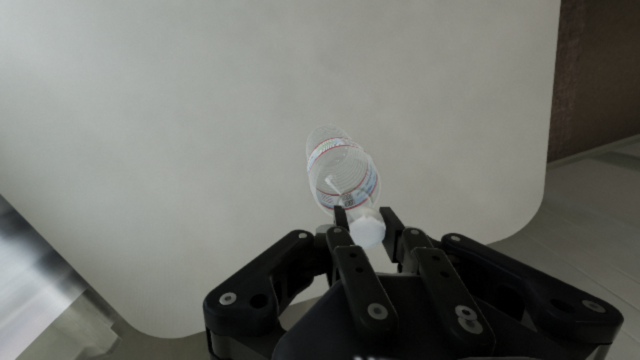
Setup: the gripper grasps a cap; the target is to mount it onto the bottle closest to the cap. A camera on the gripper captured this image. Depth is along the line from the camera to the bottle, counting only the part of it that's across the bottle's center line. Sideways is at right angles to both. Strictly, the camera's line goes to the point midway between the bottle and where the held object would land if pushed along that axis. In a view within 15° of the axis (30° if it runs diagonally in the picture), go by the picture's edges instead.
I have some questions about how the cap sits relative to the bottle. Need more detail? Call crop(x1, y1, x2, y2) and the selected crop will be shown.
crop(310, 160, 410, 260)
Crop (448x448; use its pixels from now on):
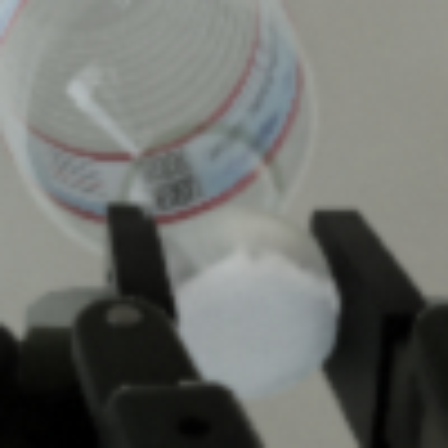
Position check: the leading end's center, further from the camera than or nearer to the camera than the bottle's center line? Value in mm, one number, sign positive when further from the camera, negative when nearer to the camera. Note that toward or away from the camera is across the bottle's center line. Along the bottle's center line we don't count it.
8
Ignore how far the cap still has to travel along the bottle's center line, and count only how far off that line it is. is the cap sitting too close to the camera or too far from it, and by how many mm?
too far from the camera, 8 mm
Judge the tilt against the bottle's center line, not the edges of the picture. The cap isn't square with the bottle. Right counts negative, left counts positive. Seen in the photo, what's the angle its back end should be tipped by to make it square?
-5°
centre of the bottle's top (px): (216, 232)
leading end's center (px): (234, 283)
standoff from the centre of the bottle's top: 3 mm
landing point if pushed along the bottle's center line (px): (229, 273)
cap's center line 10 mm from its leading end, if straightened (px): (251, 321)
